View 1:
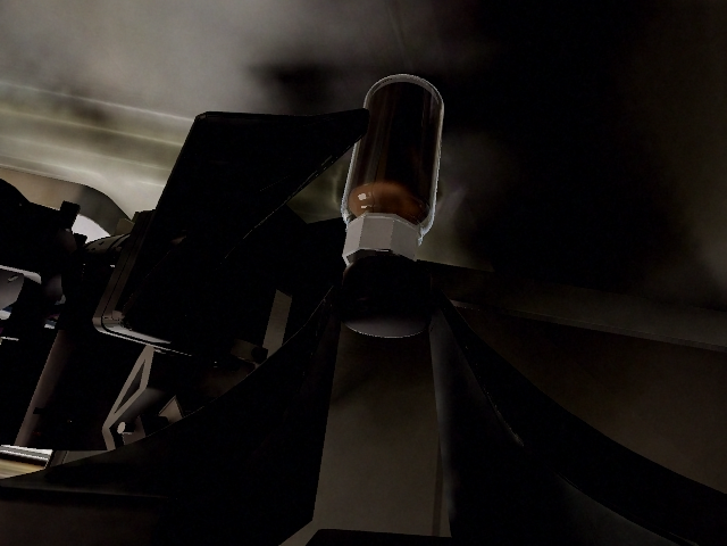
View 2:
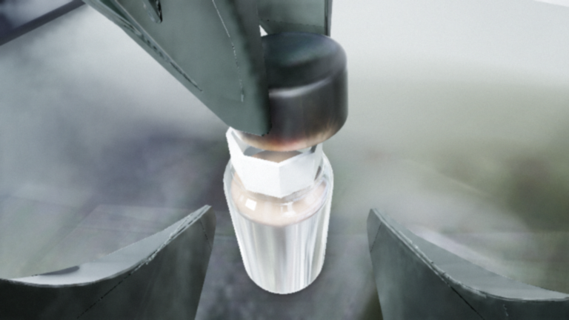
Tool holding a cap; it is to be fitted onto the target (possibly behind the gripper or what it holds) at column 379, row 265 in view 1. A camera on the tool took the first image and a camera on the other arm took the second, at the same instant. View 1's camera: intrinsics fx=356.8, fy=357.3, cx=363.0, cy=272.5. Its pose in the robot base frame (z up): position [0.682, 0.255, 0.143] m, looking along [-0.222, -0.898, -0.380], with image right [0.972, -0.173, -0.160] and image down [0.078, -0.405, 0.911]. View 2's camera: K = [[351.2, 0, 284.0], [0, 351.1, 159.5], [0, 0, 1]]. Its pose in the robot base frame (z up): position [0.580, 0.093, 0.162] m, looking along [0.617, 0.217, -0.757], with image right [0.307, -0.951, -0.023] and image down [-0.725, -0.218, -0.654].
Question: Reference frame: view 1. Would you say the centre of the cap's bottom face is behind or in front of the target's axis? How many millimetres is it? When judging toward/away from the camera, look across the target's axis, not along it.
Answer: 2.7 mm behind
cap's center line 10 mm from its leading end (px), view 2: (285, 85)
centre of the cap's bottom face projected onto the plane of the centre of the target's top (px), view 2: (289, 124)
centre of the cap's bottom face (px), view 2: (288, 113)
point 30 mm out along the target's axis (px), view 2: (270, 44)
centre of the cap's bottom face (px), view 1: (387, 279)
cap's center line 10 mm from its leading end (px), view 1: (385, 300)
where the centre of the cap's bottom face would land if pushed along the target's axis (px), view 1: (388, 269)
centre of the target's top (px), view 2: (275, 129)
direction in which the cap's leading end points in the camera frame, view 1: [0.10, -0.86, 0.51]
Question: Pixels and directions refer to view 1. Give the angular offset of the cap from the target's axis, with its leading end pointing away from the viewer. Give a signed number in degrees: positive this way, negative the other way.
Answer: 8
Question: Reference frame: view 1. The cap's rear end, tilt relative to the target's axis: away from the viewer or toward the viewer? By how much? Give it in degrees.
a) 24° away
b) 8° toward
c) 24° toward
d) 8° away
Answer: b
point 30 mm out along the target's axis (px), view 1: (368, 336)
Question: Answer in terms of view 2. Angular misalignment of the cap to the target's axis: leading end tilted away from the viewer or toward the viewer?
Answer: toward
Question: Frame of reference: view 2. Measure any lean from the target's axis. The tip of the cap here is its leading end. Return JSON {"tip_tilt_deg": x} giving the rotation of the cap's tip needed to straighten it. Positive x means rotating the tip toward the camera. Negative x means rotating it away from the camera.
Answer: {"tip_tilt_deg": -7}
